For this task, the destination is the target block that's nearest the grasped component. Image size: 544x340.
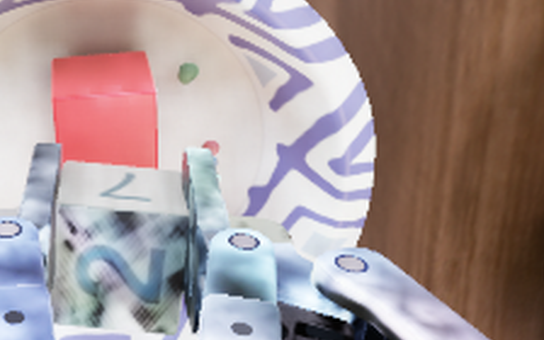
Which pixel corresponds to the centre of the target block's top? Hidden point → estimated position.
[109, 190]
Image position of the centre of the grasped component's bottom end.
[118, 220]
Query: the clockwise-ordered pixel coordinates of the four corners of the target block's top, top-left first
[50, 98], [157, 89], [160, 270], [68, 277]
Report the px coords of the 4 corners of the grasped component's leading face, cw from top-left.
[63, 158], [185, 170], [170, 278], [55, 267]
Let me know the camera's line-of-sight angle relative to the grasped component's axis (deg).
23°
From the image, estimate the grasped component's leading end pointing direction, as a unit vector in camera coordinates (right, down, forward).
[0.03, -0.39, 0.92]
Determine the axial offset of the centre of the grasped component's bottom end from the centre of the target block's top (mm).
23.1 mm
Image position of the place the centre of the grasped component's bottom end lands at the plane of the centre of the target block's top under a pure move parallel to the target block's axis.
[112, 174]
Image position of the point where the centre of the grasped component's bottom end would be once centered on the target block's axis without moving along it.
[115, 236]
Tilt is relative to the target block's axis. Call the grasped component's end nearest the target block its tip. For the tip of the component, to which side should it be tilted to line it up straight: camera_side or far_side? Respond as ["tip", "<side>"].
["tip", "camera_side"]
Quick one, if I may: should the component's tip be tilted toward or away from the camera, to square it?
Toward
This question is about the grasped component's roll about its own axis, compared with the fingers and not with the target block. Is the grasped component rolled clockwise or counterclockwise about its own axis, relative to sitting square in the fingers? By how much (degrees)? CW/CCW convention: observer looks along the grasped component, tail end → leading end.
Clockwise, 3°
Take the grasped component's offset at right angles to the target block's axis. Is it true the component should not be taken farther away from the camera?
No
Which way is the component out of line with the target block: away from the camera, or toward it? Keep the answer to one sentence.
It is out of line toward the camera.
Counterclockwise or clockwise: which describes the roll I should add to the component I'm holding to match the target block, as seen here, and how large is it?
Counterclockwise, 8°.
